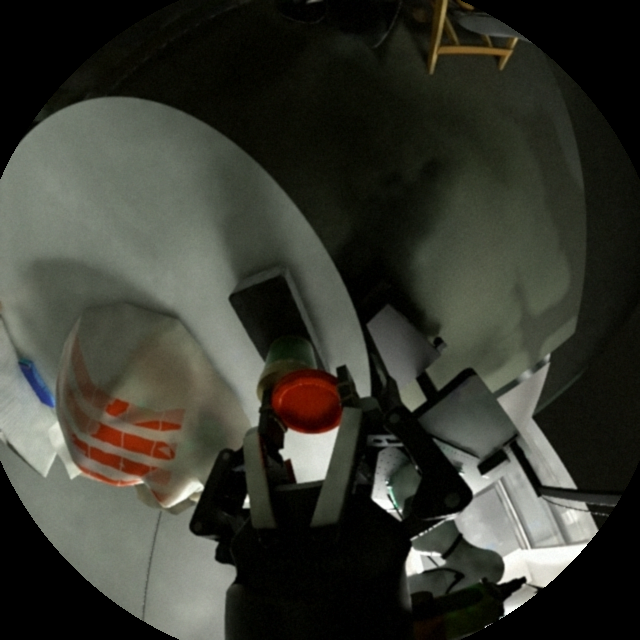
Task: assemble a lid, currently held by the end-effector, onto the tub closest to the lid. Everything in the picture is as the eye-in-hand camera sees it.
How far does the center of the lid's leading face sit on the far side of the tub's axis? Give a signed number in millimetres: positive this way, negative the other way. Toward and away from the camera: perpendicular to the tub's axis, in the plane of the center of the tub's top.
-4
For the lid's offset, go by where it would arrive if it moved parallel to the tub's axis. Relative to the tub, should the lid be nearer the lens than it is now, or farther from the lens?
Farther
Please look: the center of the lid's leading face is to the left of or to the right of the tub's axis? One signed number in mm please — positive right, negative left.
14
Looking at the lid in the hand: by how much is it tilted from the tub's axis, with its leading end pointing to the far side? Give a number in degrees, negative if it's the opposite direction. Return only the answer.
9
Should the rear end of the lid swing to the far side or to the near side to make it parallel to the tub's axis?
far side
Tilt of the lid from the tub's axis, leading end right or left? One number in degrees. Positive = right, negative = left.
6
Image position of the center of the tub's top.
(289, 394)
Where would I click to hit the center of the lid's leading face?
(310, 401)
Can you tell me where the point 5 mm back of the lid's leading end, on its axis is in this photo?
(310, 406)
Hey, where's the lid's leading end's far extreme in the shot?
(309, 428)
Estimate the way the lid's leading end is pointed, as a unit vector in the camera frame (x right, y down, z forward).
[0.03, -0.34, 0.94]
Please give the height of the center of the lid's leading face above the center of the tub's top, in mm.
10
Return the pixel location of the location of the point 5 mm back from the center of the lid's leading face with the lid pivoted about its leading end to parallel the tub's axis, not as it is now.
(311, 407)
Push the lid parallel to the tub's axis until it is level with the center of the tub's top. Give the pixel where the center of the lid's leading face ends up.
(310, 391)
